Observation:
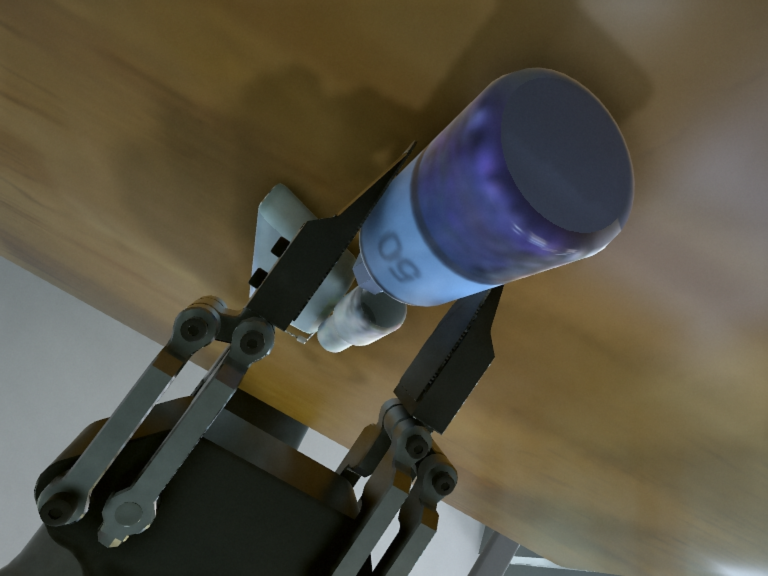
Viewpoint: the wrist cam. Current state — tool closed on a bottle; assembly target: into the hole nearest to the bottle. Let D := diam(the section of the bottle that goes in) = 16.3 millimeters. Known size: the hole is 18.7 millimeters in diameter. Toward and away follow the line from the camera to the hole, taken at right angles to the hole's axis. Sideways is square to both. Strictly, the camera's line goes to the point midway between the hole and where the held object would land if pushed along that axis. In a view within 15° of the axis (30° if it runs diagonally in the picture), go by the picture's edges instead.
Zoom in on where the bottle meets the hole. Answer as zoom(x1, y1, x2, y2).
zoom(270, 160, 490, 380)
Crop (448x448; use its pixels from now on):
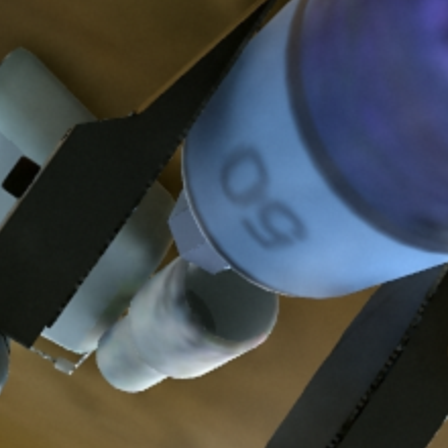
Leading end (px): (213, 226)
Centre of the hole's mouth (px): (230, 291)
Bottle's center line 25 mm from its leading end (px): (271, 191)
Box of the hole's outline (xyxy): [185, 244, 274, 340]
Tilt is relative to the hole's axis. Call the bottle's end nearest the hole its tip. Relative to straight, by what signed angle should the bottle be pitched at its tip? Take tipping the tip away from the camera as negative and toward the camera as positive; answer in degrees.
+10°
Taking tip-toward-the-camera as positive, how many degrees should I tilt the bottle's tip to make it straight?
10 degrees
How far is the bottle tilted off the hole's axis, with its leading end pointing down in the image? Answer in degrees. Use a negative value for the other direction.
-4
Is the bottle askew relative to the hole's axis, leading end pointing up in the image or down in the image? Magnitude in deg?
4° up
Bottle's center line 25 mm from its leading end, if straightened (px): (285, 170)
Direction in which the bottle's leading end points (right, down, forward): [-0.39, 0.19, 0.90]
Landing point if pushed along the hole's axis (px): (201, 236)
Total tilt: 11°
